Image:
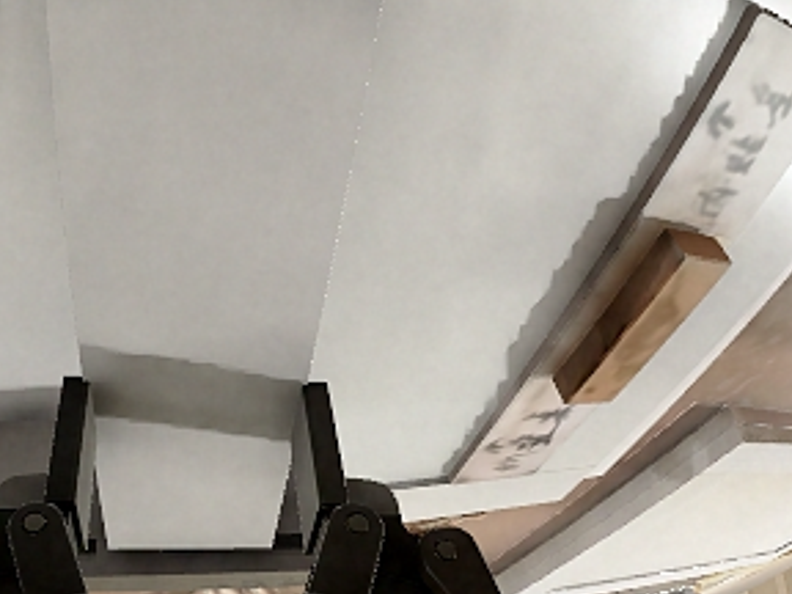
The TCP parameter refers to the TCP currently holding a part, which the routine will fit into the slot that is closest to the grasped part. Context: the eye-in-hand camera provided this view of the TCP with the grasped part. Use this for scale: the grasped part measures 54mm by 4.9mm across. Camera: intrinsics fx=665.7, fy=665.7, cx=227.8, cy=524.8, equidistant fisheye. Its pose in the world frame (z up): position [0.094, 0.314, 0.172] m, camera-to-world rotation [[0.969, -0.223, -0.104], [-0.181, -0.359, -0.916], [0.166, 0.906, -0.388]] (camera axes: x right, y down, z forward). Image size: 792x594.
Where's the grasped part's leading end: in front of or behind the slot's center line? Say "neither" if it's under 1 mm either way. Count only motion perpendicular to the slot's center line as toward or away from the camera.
In front

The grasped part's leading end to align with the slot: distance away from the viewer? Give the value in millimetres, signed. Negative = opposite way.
4

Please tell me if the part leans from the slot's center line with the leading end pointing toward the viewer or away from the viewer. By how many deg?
10 deg toward

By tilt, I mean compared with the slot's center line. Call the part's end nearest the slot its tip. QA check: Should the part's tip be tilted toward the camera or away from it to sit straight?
The tip should be tilted 10° away from the camera.

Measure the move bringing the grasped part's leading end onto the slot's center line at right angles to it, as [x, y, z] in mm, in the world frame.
[17.0, -4.3, 1.0]

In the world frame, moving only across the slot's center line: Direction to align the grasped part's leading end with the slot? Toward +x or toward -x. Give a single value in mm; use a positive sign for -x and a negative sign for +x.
-17

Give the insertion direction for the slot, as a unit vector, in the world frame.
[-0.25, -0.97, 0.00]

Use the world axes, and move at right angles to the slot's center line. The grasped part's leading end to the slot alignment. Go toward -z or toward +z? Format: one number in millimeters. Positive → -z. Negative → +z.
-1
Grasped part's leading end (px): (190, 542)
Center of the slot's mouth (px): (241, 542)
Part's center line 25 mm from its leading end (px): (191, 497)
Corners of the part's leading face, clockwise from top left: (109, 536), (270, 535), (271, 548), (108, 548)
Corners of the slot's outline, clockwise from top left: (160, 537), (319, 533), (321, 548), (160, 552)
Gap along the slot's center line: 4 mm
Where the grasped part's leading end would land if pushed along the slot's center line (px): (189, 546)
